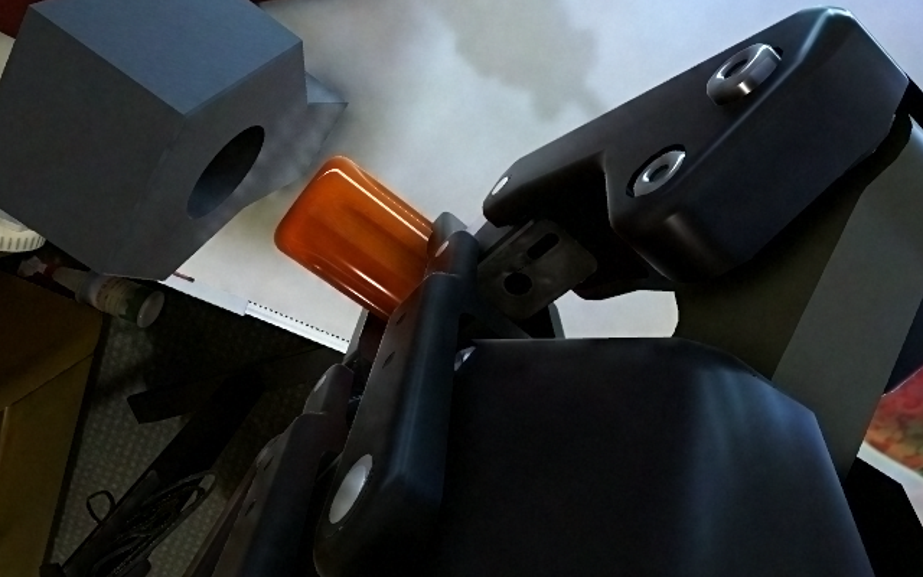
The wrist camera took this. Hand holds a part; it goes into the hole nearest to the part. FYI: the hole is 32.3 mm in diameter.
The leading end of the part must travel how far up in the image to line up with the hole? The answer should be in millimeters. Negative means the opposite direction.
-7
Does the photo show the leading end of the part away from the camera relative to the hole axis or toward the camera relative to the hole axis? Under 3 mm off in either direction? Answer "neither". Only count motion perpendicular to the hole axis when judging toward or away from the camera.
Toward
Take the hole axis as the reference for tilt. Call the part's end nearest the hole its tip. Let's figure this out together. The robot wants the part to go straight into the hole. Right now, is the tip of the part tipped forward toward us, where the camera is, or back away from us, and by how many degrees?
Forward toward us, 7 degrees.
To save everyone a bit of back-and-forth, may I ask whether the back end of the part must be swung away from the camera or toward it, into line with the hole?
Toward
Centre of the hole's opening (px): (228, 172)
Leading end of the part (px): (301, 195)
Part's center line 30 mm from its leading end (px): (390, 259)
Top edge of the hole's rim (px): (263, 127)
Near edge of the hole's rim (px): (210, 162)
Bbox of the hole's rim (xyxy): [186, 125, 264, 218]
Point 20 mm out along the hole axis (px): (286, 214)
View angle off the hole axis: 73°
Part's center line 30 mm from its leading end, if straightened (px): (392, 259)
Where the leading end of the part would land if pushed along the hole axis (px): (233, 146)
